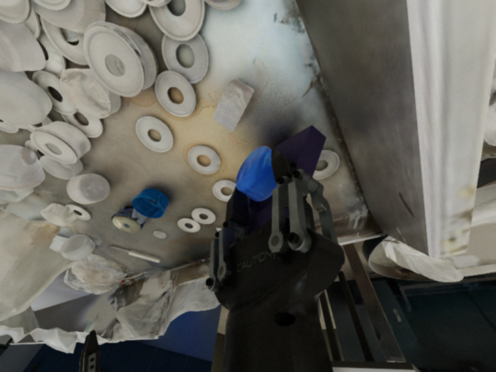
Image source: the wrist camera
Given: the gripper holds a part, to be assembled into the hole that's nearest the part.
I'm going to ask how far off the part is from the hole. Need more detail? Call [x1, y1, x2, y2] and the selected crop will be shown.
[200, 90, 310, 200]
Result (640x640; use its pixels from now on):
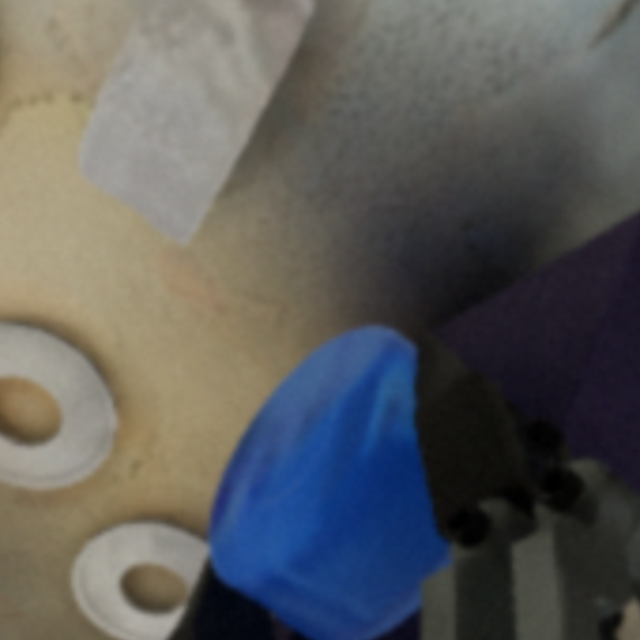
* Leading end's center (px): [389, 513]
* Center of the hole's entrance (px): [376, 576]
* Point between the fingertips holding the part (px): [327, 435]
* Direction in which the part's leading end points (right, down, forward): [0.77, 0.47, 0.44]
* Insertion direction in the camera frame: [0.81, 0.50, 0.31]
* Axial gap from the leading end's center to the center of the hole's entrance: 5.5 mm
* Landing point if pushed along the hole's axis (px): [411, 527]
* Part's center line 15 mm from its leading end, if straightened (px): [328, 473]
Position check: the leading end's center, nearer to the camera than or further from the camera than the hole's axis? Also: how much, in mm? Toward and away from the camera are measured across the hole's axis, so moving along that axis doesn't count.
1.1 mm nearer
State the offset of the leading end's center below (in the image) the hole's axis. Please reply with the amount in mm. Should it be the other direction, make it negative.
-11.9
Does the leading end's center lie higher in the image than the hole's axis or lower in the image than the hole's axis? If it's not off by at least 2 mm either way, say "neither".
Higher
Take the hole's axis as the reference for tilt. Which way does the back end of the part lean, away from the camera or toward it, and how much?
Toward the camera, 8 degrees.
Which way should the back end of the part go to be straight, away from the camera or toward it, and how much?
Away from the camera, 8 degrees.
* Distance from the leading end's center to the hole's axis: 12.0 mm
